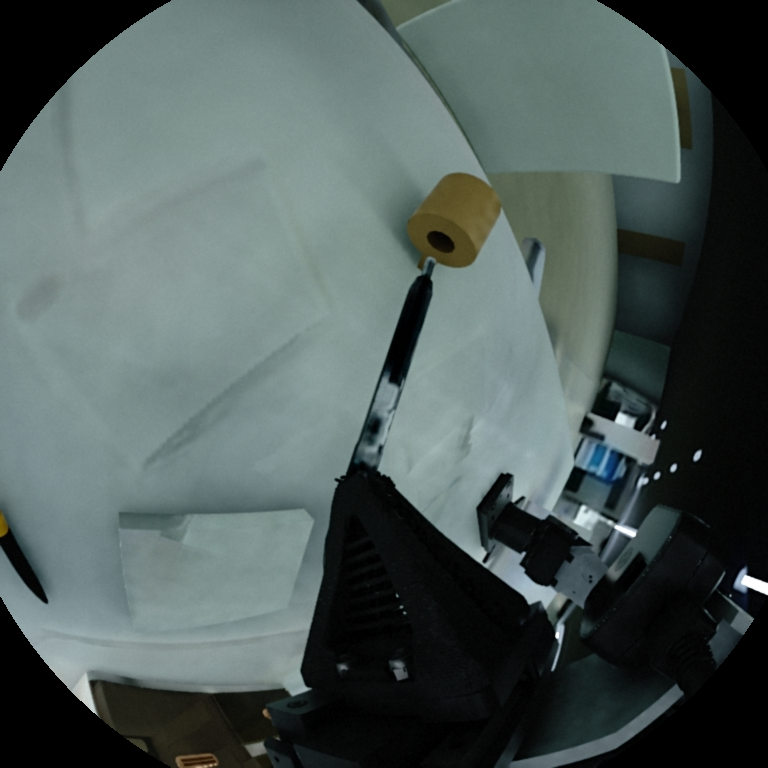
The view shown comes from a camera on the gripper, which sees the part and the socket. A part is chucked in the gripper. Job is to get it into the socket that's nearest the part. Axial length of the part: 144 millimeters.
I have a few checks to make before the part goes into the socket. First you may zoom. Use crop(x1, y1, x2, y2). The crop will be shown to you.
crop(380, 200, 490, 310)
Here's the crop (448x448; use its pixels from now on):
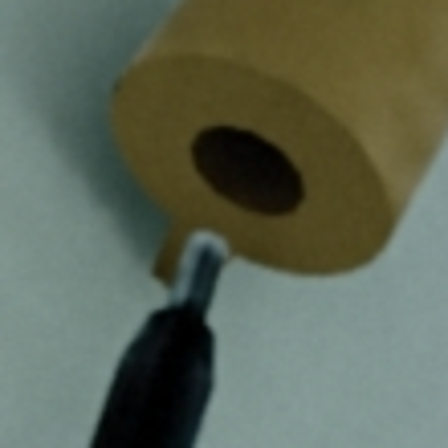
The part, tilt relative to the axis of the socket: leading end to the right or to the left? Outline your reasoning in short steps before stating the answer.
Leading end at (207, 244)
20 mm back along its center line: (158, 395)
If it were straight, that would be at (121, 379)
The difference has a component of 40.3 px to the right
At about 9.61 px/mm, that's 40.3 / 9.61 = 4.2 mm
Its back end leans asin(4.2 / 20) = 12° that way, so its leading end points to the left
Answer: left
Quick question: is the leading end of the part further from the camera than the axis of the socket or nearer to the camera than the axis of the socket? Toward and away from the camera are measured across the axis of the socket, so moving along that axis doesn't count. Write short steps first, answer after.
Leading end at (207, 244), socket at (246, 172)
Gap along the axis ≈ 10.4 mm
Pushed straight in, it lands at (248, 182)
Its miss has a component of 8.0 px further from the camera
Scale that way ≈ 5.0 px/mm
Offset = 8.0 / 5.0 = 1.6 mm
Answer: further
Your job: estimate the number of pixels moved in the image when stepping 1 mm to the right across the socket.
8.9
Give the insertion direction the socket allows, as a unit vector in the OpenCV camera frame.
[0.51, -0.85, 0.13]
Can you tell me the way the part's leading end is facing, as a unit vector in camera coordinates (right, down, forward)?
[0.31, -0.94, 0.15]
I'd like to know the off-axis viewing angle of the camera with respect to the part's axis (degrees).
57°
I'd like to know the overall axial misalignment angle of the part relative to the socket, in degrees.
12°
